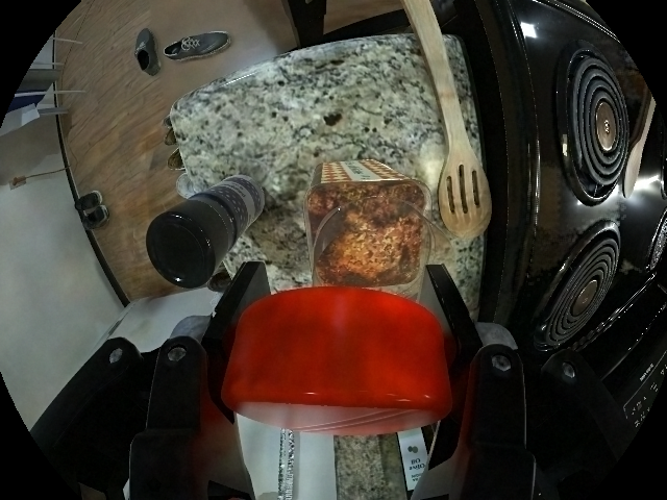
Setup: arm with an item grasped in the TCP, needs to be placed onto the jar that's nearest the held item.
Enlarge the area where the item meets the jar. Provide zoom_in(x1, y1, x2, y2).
zoom_in(140, 90, 550, 500)
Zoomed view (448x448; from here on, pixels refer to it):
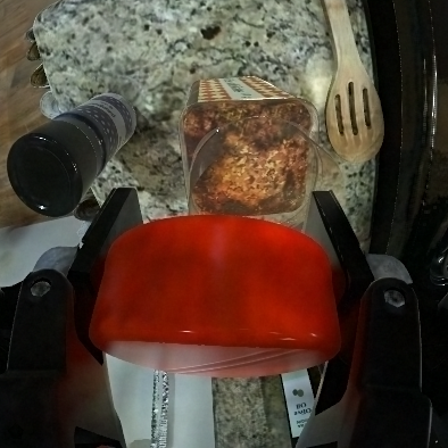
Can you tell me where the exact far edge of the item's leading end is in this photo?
(237, 317)
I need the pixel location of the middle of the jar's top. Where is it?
(271, 216)
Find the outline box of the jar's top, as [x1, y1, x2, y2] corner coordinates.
[187, 136, 346, 273]
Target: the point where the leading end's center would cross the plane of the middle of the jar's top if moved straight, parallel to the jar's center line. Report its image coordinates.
(214, 237)
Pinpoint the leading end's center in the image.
(217, 283)
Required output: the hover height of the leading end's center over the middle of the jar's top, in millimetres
18.8
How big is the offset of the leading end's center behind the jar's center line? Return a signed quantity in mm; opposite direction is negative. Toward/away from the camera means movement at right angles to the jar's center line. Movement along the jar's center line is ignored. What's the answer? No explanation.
+3.0
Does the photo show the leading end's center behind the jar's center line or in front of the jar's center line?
behind
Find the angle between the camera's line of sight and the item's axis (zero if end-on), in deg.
64
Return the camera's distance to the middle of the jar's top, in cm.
8.2 cm
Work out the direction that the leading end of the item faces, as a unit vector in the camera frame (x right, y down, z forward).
[0.06, -0.66, 0.75]
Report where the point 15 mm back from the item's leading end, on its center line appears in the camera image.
(214, 338)
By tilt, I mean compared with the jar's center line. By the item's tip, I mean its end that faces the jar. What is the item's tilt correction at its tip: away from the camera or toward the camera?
The tip needs 13° away from the camera.
